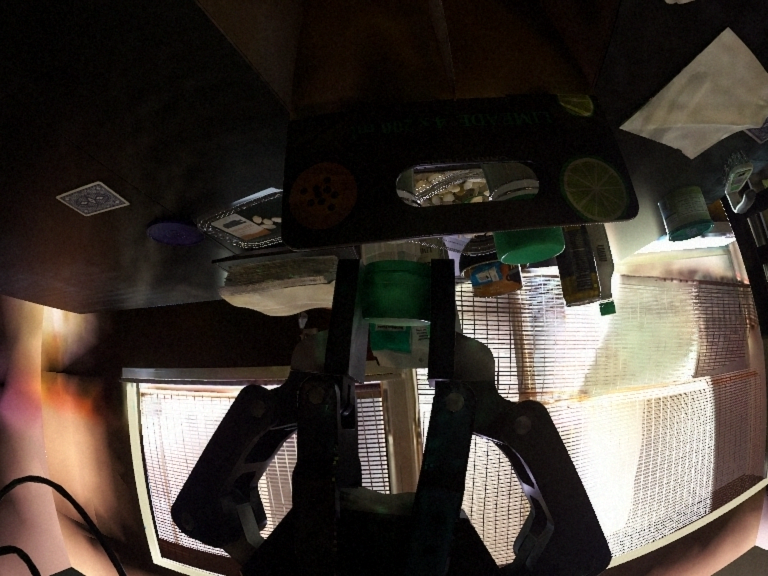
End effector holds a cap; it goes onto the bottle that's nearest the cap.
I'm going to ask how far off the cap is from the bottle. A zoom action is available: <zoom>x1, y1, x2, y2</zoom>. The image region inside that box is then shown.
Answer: <zoom>330, 220, 460, 350</zoom>
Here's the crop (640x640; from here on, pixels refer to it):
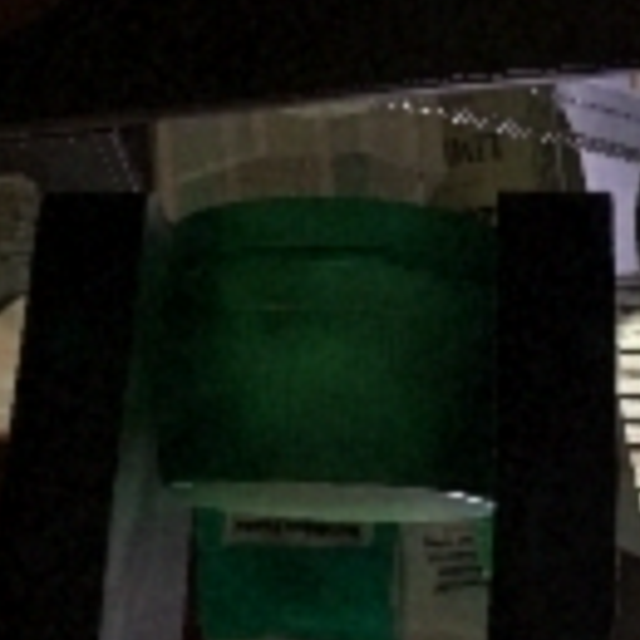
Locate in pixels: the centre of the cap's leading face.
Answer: (343, 245)
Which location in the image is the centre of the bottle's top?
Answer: (298, 194)
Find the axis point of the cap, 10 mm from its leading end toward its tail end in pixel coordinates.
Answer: (337, 385)
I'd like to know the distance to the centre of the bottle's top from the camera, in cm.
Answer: 11.9 cm
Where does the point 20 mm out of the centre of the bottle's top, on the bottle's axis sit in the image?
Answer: (321, 478)
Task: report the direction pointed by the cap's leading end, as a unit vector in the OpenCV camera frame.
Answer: [0.05, -0.98, 0.21]
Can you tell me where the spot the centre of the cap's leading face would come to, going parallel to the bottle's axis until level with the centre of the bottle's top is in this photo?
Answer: (339, 198)
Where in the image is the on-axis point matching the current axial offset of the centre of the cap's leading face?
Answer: (302, 242)
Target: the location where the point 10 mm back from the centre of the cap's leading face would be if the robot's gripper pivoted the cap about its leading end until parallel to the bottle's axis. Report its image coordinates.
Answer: (356, 384)
